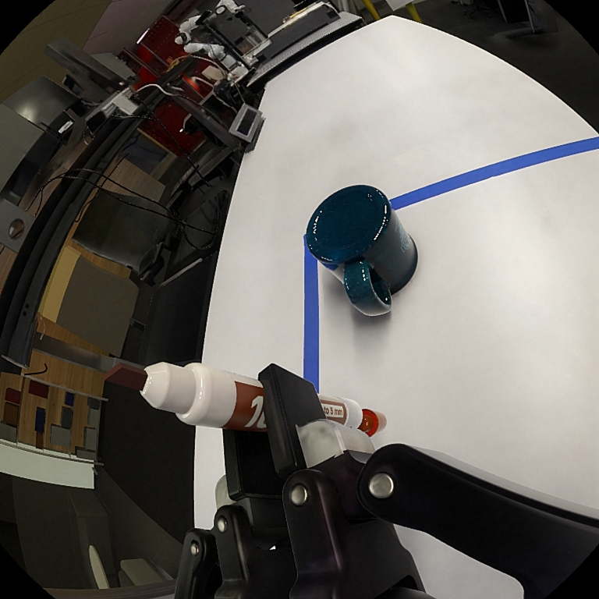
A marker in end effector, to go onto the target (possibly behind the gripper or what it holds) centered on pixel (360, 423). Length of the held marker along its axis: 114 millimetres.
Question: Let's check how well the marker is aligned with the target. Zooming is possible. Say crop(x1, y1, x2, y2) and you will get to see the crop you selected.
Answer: crop(290, 370, 390, 470)
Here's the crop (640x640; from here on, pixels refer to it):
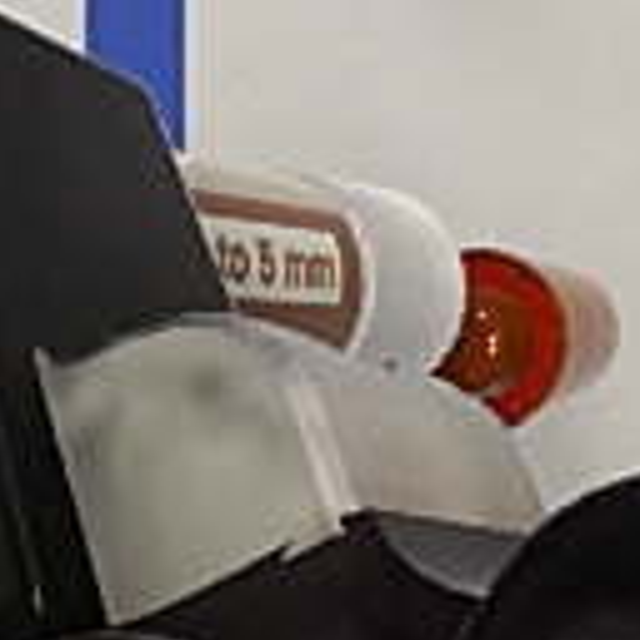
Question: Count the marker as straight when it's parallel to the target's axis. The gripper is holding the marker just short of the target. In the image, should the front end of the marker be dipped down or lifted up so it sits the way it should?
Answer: up
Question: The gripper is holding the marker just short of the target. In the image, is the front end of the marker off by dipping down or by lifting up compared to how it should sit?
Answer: down
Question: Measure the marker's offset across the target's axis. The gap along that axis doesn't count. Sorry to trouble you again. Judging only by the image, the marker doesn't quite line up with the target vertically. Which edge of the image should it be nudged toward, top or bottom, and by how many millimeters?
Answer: Bottom, 5.0 mm
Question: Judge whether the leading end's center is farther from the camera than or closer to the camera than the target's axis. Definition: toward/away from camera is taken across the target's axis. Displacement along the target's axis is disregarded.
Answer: closer
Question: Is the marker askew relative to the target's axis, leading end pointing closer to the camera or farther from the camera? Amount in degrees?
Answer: 0 degrees
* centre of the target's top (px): (451, 345)
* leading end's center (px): (365, 294)
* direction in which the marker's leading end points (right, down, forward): [0.60, 0.39, 0.70]
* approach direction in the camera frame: [0.59, 0.36, 0.72]
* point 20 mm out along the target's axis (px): (354, 354)
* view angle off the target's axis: 24 degrees
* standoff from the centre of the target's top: 23.2 mm
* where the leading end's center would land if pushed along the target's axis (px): (476, 291)
